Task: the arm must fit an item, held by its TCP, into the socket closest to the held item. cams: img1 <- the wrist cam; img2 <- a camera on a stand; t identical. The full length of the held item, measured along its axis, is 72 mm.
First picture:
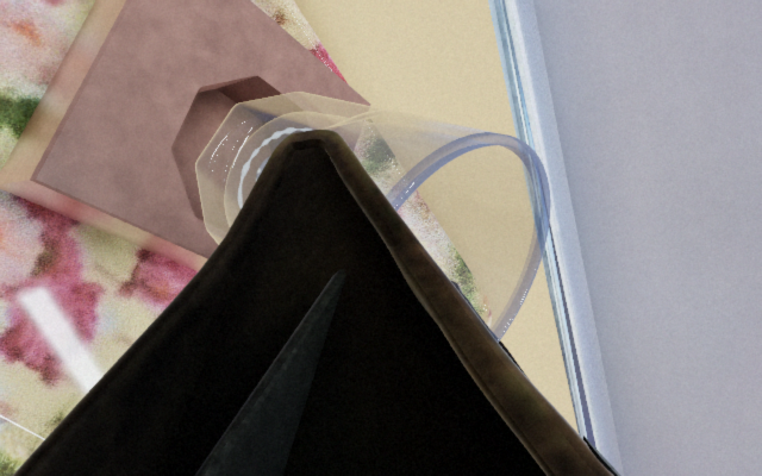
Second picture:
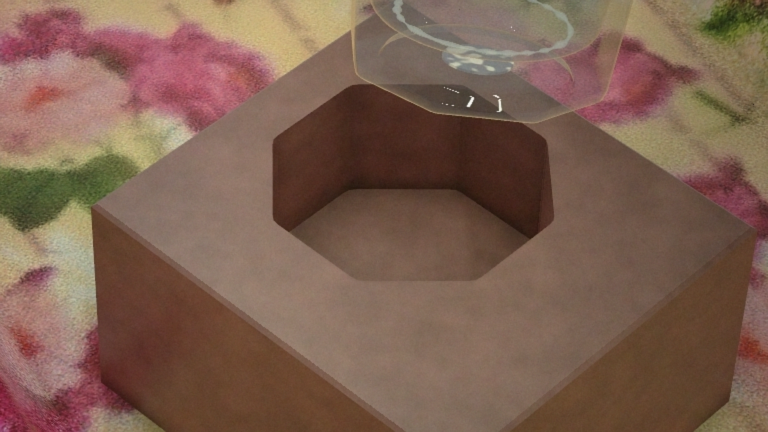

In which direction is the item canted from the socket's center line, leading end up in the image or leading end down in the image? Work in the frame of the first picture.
Up

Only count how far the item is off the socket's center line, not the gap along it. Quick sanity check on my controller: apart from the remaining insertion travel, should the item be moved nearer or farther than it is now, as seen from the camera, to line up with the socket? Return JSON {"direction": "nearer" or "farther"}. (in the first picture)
{"direction": "farther"}
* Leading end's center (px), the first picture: (271, 173)
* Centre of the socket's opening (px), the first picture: (254, 160)
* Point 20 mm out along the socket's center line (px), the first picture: (288, 155)
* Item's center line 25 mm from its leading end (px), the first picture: (322, 204)
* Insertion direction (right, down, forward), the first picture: [-0.70, -0.04, 0.71]
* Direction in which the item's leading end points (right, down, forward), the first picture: [-0.66, -0.40, 0.64]
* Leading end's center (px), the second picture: (475, 71)
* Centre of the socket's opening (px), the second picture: (411, 179)
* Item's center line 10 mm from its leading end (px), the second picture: (483, 21)
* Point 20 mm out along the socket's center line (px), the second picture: (415, 101)
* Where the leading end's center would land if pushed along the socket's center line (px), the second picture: (469, 169)
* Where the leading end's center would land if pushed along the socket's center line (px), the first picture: (228, 177)

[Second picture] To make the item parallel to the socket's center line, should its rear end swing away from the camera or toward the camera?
Toward

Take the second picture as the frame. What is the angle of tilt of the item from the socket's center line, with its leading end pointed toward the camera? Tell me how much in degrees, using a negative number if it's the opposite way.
21
